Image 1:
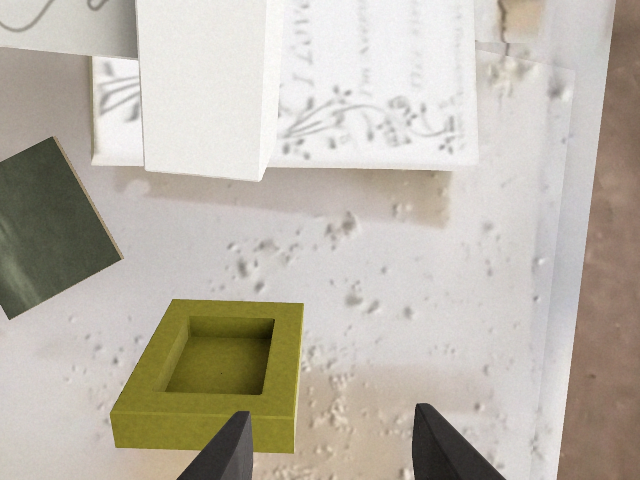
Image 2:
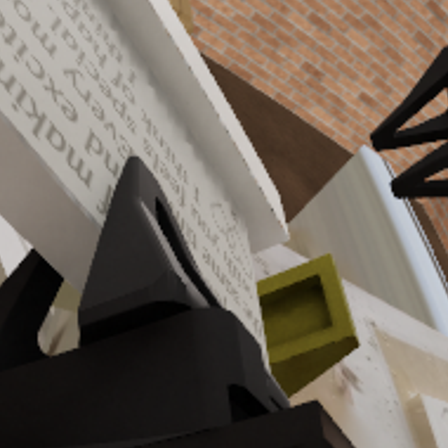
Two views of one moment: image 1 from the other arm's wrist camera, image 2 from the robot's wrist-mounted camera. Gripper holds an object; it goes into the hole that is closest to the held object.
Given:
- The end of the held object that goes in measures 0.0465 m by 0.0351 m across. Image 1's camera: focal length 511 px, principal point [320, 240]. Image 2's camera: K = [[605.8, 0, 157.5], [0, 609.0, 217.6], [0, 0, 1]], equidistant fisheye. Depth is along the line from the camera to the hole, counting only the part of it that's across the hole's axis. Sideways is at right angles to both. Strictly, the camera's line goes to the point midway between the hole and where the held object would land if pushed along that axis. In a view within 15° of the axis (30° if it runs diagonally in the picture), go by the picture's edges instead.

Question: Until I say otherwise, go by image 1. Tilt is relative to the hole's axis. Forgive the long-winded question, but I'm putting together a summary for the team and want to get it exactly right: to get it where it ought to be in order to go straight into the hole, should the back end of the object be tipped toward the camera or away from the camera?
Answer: Away
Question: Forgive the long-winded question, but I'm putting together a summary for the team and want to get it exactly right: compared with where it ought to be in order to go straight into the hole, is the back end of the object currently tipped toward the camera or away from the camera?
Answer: Toward
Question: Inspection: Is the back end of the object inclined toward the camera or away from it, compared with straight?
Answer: The back end is inclined 2° toward the camera.
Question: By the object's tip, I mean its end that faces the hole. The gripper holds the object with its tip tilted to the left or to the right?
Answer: The tip is tilted to the left.
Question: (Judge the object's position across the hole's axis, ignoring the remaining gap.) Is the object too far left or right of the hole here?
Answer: right
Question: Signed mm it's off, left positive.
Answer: -3.2 mm
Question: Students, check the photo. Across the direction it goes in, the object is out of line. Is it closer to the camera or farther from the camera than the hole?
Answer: Closer
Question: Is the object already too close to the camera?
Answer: Yes
